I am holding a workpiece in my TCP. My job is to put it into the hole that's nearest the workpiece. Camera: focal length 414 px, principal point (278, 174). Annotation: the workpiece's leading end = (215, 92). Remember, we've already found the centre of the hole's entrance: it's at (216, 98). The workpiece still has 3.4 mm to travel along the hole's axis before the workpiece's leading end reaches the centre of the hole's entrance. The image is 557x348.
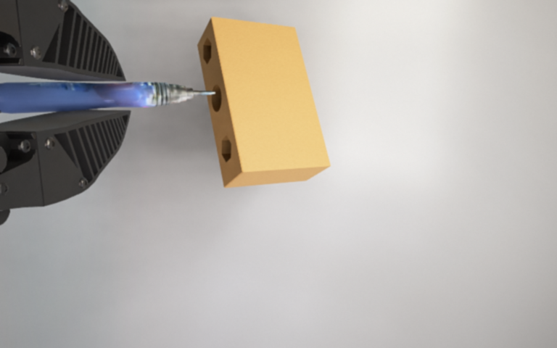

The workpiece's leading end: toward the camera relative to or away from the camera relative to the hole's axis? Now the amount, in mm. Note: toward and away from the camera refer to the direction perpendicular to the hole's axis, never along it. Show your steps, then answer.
Leading end at (215, 92), hole at (216, 98)
Gap along the axis ≈ 3.4 mm
Pushed straight in, it lands at (221, 92)
Its miss has a component of 5.5 px toward the camera
Scale that way ≈ 0.76 px/mm
Offset = 5.5 / 0.76 = 7.2 mm
=> Toward, 7.2 mm

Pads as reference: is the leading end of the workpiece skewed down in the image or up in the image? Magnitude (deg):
0°

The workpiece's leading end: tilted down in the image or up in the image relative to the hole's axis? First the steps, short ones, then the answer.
Leading end at (215, 92)
50 mm back along its center line: (102, 95)
If it were straight, that would be at (102, 89)
The difference has a component of 6.6 px down in the image
At about 2.41 px/mm, that's 6.6 / 2.41 = 2.7 mm
Its rear end leans asin(2.7 / 50) = 3° that way, so its leading end points up in the image
=> Up

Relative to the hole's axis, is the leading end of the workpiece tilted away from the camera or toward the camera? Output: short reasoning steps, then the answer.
If it were straight, the workpiece would be seen about 69° from end-on
It's seen about 74° from end-on
Its rear end leans 74 - 69 = 5° away from the camera, so its leading end points toward the camera
=> Toward

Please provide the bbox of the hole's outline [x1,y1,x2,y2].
[211, 84, 221, 112]

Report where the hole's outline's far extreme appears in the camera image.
(211, 98)

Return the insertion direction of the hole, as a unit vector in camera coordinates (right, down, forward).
[0.87, -0.07, 0.49]

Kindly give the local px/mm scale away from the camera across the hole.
0.7

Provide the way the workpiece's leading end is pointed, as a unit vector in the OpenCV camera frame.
[0.91, -0.11, 0.41]
